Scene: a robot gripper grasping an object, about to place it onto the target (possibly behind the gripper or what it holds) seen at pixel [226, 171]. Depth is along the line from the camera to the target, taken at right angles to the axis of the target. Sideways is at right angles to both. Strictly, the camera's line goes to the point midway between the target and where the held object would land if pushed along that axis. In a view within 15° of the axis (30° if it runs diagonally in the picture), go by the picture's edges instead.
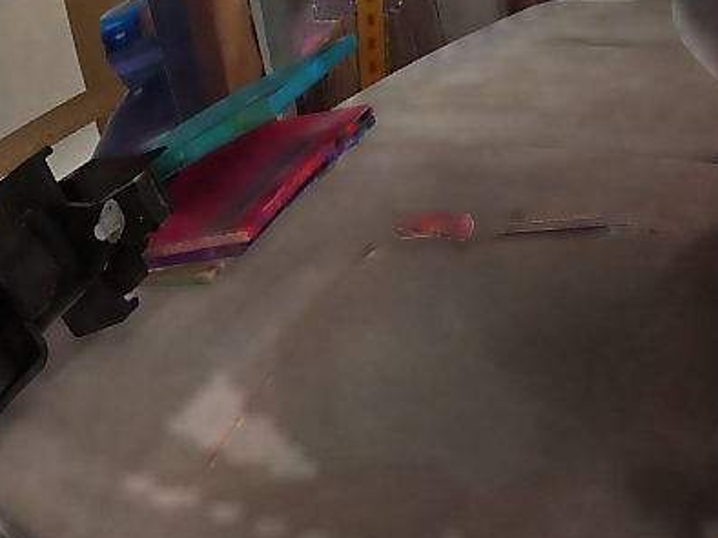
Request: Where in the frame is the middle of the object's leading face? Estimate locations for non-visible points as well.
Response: (220, 129)
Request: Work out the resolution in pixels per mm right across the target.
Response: 1.4
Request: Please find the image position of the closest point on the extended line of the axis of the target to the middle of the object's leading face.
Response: (214, 128)
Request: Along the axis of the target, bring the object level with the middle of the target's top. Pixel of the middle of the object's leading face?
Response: (232, 172)
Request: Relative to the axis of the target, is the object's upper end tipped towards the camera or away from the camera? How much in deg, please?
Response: away, 9.8 deg
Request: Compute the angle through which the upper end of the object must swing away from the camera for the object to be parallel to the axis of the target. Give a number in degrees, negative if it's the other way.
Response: -9.8
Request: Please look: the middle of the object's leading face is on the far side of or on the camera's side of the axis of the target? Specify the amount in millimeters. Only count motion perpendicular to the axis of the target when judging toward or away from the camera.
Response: Unclear from this view: probably between 17.0 mm to the camera's side and 2.0 mm to the far side. A closer look or another angle would help.
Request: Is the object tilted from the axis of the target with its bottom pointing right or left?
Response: right
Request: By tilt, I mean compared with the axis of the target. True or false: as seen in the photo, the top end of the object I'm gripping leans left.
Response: True
